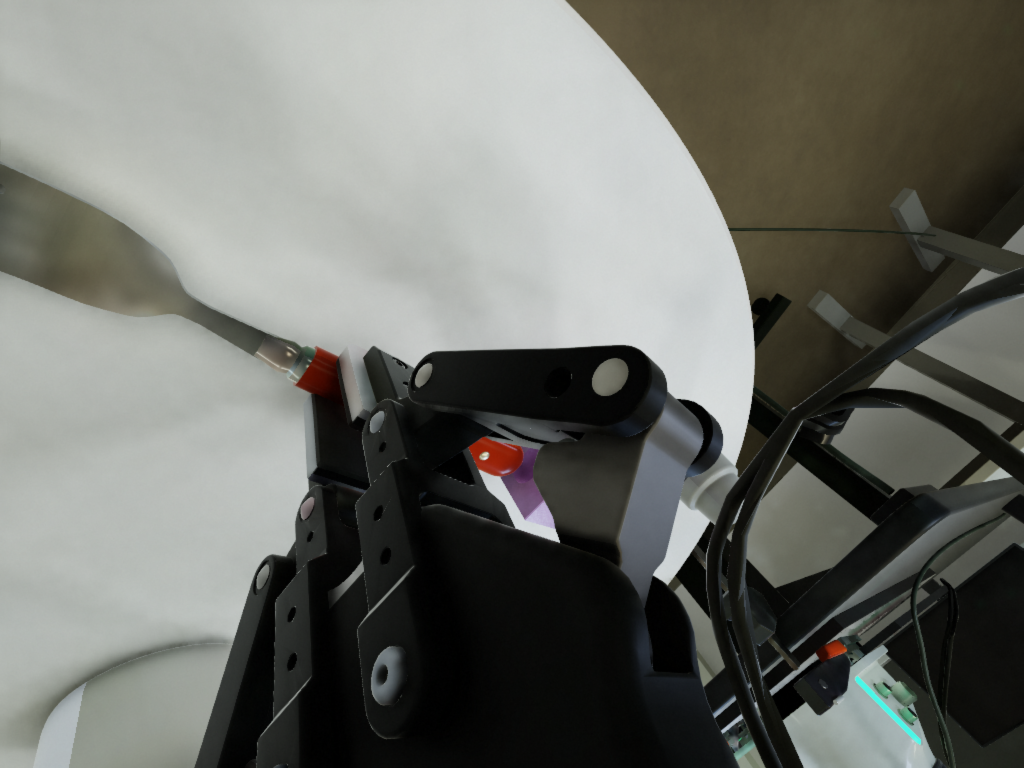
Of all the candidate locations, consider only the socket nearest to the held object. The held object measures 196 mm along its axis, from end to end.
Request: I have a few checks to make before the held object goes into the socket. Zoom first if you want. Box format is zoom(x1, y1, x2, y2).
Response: zoom(460, 410, 570, 520)
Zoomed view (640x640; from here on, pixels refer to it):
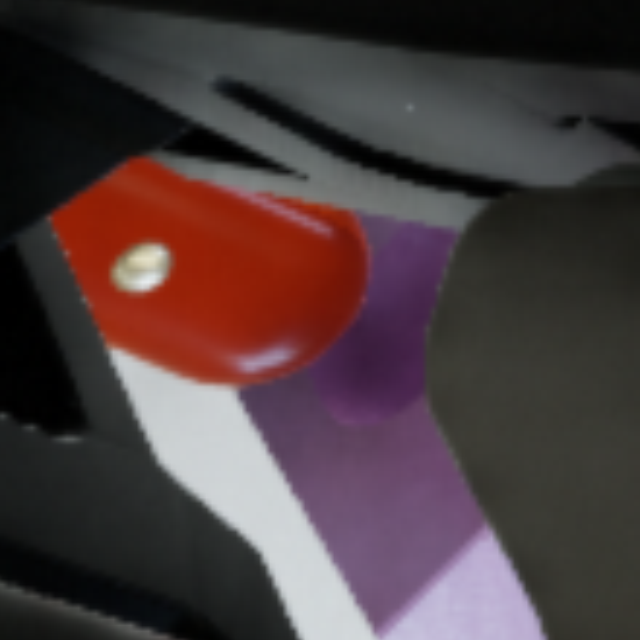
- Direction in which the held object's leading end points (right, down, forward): [0.71, 0.42, 0.56]
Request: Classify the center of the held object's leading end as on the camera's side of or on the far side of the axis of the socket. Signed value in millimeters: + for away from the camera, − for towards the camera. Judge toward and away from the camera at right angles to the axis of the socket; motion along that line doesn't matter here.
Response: 4.3
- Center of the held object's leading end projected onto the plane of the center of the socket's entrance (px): [355, 324]
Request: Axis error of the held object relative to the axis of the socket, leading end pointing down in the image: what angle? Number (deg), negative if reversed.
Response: 1.1
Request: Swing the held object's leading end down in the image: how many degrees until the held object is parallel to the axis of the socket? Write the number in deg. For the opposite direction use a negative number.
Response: -1.1
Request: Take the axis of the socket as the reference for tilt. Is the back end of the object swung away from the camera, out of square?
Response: Yes
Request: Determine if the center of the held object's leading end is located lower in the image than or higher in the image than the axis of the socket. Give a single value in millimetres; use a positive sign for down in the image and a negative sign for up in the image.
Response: 2.8
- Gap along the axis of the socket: 2.4 mm
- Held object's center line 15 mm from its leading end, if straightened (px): [203, 259]
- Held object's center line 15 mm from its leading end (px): [180, 244]
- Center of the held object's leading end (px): [336, 315]
